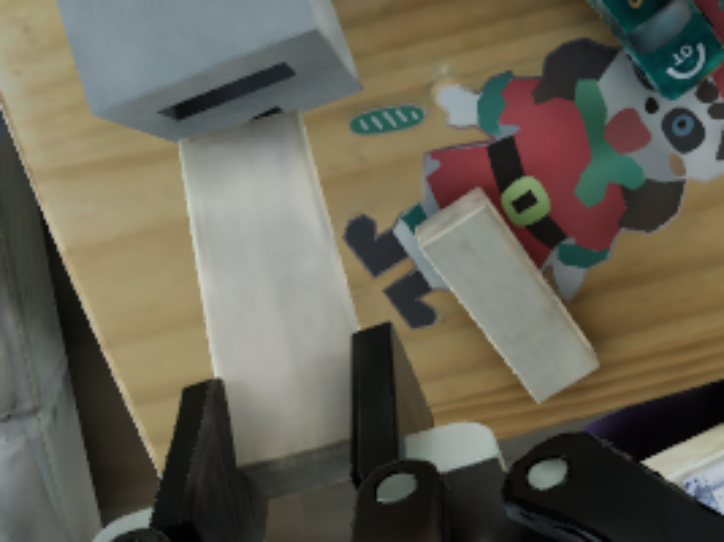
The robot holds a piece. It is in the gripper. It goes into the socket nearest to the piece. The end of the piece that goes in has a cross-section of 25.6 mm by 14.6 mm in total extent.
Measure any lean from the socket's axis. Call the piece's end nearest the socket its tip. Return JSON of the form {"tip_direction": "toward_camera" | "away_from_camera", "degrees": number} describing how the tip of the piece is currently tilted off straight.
{"tip_direction": "away_from_camera", "degrees": 37}

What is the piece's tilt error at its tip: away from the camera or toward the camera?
The tip is off by 37° away from the camera.

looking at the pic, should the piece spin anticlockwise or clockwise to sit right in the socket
anticlockwise

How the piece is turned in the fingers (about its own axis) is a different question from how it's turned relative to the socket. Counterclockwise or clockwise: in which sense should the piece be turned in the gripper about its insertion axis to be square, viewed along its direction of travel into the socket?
Counterclockwise

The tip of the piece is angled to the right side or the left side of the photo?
It is angled to the right side.

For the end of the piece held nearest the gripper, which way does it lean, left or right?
left

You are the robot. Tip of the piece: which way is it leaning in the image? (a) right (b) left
a

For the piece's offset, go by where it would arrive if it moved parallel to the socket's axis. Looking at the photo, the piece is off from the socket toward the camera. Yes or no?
No

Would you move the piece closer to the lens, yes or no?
Yes
